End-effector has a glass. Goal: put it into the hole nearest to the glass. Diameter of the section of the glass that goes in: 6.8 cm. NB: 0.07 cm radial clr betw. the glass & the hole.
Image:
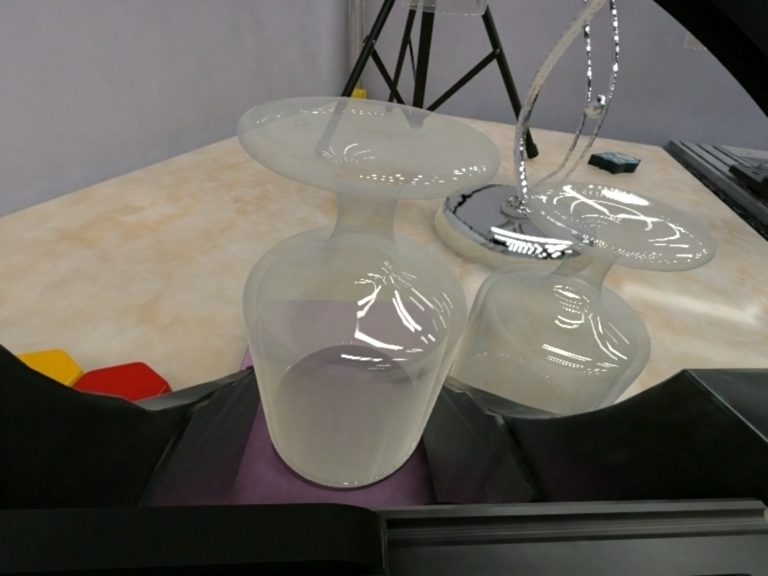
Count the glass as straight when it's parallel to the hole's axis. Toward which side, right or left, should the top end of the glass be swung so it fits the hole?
left

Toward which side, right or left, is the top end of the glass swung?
right

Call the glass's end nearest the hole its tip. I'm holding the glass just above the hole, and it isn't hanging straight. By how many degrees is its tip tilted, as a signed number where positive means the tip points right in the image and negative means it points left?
-3°
